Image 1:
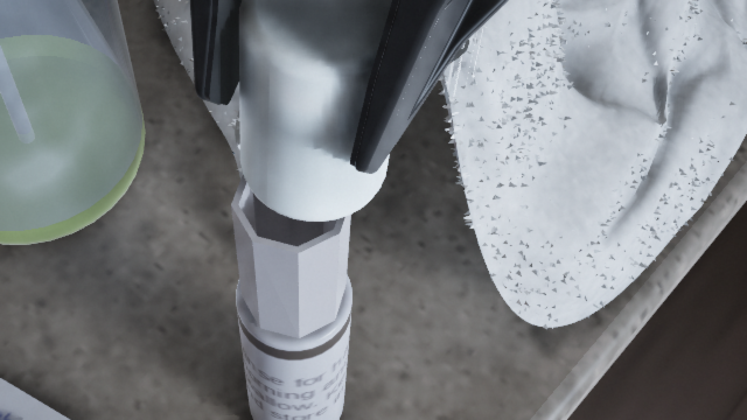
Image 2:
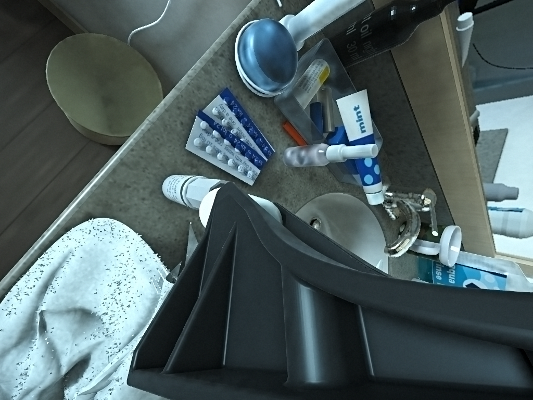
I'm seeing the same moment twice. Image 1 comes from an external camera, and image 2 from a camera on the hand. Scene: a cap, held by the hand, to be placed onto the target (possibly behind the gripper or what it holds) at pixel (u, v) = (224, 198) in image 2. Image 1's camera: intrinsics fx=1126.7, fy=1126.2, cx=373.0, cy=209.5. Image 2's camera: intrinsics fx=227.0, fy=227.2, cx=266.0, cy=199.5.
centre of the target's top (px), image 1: (292, 199)
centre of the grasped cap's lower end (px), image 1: (313, 165)
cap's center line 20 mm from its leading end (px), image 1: (318, 104)
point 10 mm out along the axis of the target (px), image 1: (291, 174)
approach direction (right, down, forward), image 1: [-0.05, 0.49, 0.87]
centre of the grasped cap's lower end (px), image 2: (221, 209)
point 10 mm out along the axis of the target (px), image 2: (231, 199)
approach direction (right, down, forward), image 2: [-0.59, -0.10, 0.80]
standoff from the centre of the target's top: 3 mm
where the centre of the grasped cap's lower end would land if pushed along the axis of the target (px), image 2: (219, 209)
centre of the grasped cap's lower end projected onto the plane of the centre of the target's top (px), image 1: (313, 171)

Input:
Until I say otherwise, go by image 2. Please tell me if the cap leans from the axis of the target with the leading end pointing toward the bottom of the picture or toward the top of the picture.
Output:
up

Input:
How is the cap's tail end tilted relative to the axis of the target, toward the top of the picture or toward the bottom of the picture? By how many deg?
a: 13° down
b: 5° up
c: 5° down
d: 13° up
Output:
c

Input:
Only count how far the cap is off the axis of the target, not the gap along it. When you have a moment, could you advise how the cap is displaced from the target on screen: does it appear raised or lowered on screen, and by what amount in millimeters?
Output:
Lowered, 8 mm

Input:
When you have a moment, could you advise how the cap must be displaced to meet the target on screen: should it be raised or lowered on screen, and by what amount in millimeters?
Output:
Raised, 8 mm

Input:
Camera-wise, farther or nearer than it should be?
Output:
Nearer

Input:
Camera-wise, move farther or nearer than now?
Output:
Farther
